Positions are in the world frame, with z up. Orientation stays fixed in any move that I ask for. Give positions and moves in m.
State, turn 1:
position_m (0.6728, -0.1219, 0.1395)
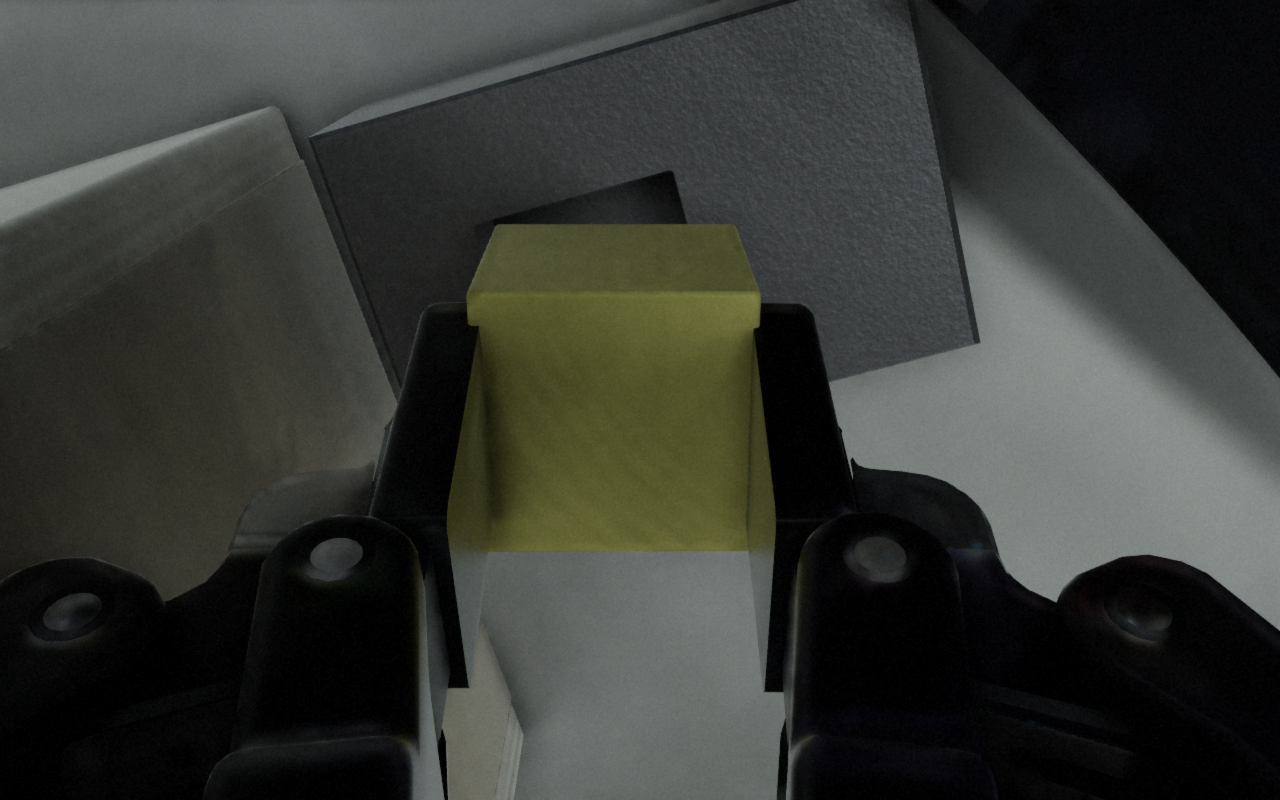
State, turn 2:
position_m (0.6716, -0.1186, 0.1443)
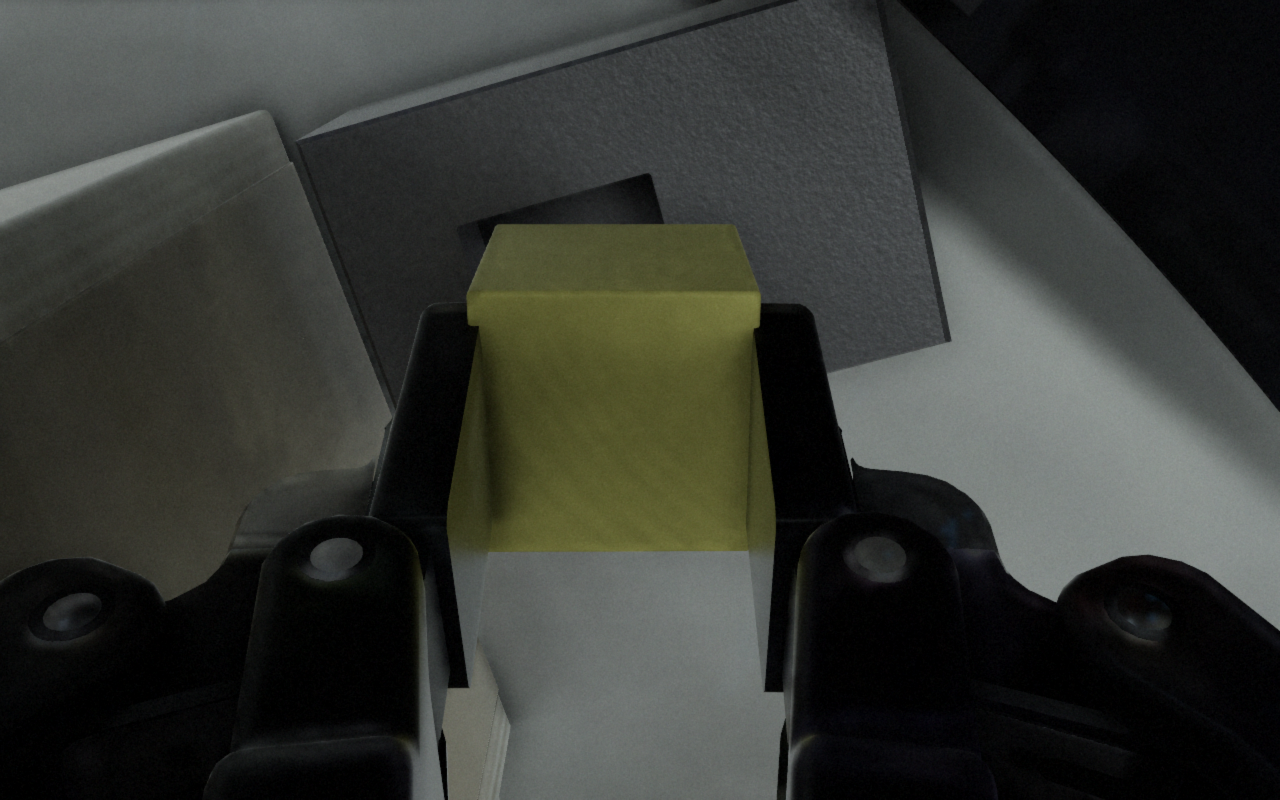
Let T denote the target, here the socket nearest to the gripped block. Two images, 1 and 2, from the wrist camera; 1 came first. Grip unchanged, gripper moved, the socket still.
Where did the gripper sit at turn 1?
(0.6728, -0.1219, 0.1395)
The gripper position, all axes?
(0.6716, -0.1186, 0.1443)
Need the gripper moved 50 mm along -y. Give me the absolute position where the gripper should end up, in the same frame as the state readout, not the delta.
(0.6716, -0.1686, 0.1443)
